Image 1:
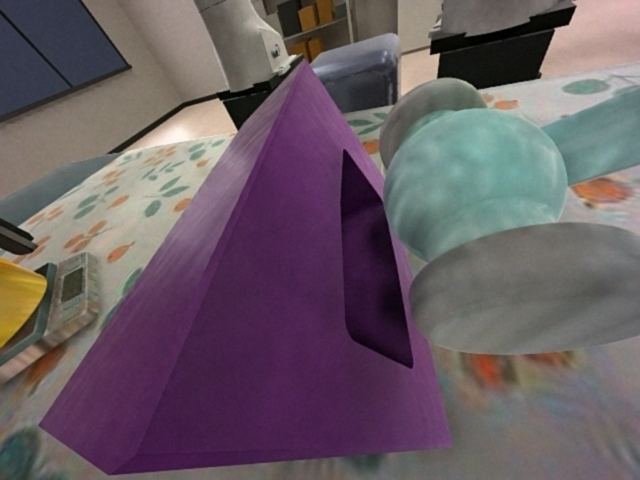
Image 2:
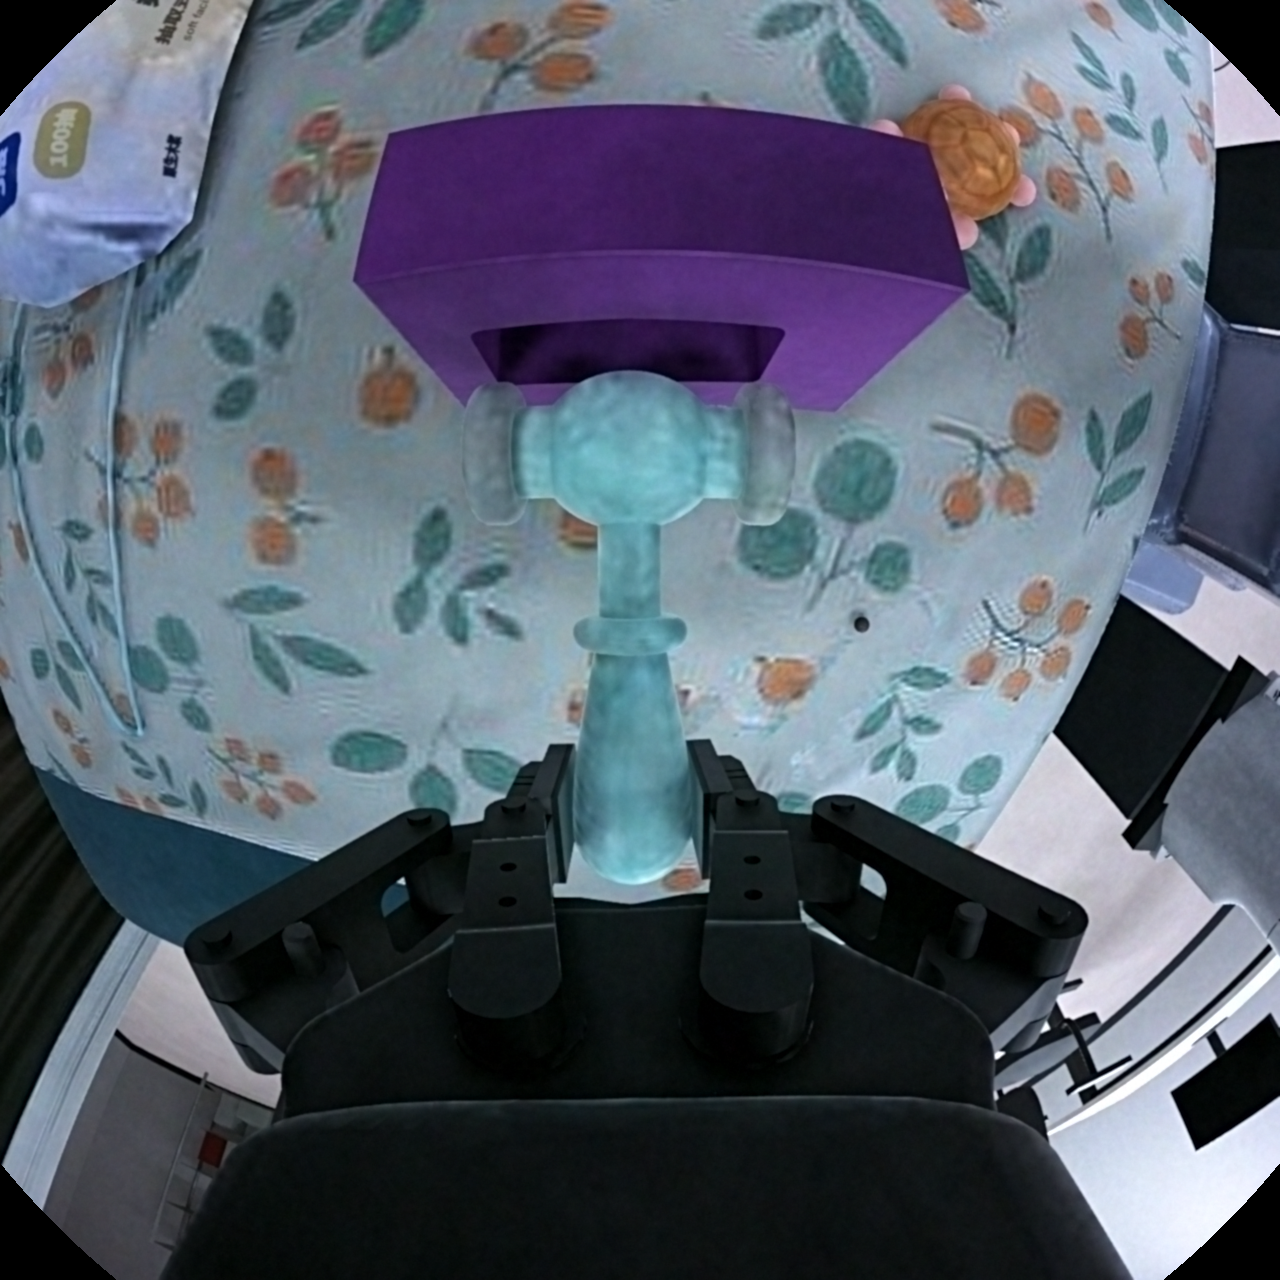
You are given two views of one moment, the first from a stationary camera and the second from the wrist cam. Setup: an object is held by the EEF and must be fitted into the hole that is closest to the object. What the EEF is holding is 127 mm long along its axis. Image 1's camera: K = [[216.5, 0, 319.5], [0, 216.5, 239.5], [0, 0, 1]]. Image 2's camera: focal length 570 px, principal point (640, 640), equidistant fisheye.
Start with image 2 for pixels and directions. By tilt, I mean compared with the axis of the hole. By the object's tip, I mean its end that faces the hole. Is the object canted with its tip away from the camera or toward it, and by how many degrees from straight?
Tip toward the camera, 5°

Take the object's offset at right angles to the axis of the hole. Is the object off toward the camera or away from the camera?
toward the camera

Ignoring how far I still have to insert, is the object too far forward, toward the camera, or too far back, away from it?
It's too far forward.

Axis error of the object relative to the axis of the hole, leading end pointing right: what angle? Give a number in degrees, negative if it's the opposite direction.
+1
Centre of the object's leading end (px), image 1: (387, 218)
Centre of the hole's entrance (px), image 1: (372, 238)
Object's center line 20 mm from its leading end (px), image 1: (462, 191)
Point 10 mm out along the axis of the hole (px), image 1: (401, 226)
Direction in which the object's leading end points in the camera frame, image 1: [-0.83, 0.31, 0.46]
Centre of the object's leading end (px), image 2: (628, 374)
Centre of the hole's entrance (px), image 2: (628, 354)
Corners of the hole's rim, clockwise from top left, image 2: (464, 328), (791, 325), (756, 385), (501, 388)
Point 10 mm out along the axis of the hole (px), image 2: (628, 390)
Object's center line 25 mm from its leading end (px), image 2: (628, 476)
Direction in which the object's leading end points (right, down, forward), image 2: [0.00, -0.99, -0.15]
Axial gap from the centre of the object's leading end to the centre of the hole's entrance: 8.2 mm
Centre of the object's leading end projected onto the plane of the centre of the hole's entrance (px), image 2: (628, 344)
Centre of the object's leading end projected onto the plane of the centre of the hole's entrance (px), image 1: (364, 228)

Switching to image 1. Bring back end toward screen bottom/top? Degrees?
Toward screen top, 4°

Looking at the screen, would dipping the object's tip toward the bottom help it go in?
Yes
